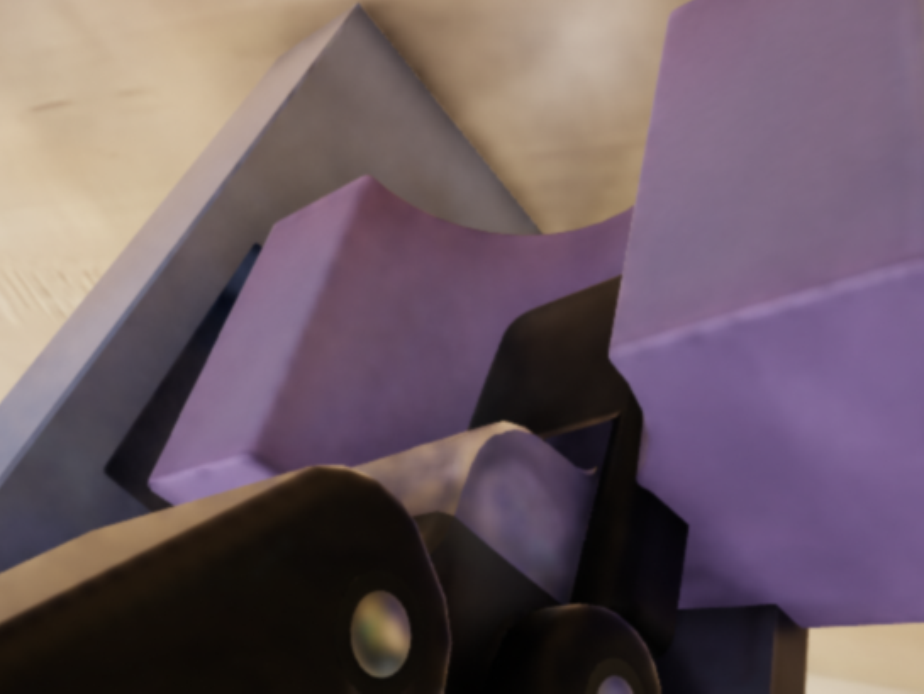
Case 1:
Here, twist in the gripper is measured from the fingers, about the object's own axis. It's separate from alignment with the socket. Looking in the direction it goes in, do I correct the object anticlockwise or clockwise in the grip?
clockwise
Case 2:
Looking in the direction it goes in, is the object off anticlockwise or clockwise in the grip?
anticlockwise
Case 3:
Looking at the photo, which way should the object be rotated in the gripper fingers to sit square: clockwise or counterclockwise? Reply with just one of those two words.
clockwise
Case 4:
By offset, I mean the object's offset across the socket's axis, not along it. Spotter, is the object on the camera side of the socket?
Yes
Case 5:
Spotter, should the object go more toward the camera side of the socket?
No
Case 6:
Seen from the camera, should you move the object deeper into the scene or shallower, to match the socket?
Deeper
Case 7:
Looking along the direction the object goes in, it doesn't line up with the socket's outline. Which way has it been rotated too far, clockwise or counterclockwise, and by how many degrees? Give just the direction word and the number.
counterclockwise 6
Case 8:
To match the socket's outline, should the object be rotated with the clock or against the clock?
with
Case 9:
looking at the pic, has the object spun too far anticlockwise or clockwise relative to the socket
anticlockwise
